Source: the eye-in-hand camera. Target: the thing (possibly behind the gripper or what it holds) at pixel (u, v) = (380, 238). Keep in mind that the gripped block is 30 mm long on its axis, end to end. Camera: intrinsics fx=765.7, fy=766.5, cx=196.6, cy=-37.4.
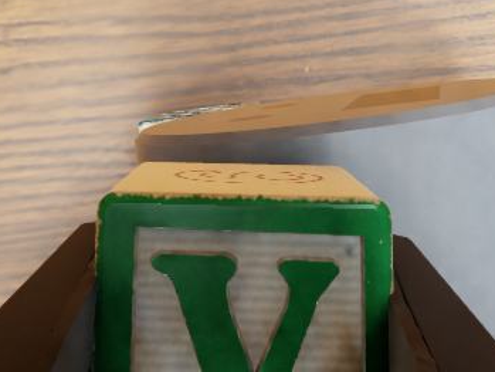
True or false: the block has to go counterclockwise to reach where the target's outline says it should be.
True.
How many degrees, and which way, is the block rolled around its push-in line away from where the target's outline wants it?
8.8° clockwise.
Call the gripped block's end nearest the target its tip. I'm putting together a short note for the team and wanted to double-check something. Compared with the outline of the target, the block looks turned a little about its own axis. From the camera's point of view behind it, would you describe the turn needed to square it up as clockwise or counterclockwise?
Counterclockwise
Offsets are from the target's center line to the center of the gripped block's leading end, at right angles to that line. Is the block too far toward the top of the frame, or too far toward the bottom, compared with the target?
Too far toward the bottom
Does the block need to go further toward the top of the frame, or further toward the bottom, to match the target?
Further toward the top
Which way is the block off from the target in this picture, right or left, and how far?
Left, 19.5 mm
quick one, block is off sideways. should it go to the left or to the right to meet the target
to the right
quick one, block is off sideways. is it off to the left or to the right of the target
to the left
